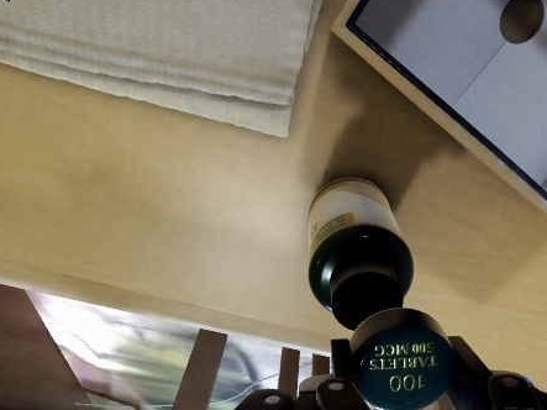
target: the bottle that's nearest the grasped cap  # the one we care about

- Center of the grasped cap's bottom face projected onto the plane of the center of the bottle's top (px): [389, 319]
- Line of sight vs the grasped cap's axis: 37°
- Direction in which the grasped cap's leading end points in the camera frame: [0.00, -0.46, 0.89]
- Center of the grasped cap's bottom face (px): [397, 349]
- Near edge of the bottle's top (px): [359, 272]
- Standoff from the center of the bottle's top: 20.4 mm
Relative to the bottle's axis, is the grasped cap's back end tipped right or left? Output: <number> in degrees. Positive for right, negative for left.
-1
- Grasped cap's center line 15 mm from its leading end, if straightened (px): [404, 376]
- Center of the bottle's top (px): [367, 303]
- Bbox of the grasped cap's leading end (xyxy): [348, 307, 447, 388]
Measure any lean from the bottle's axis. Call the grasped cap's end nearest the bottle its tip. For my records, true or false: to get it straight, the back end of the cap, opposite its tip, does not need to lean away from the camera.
False
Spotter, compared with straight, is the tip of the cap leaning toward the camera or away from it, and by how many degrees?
Away from the camera, 4°
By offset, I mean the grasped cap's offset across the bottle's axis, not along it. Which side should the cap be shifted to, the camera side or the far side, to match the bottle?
The camera side, 11.1 mm.
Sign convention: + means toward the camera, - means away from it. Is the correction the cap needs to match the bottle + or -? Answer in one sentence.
The correction is +.
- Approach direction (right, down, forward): [-0.04, -0.52, 0.85]
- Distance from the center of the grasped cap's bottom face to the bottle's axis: 13.3 mm
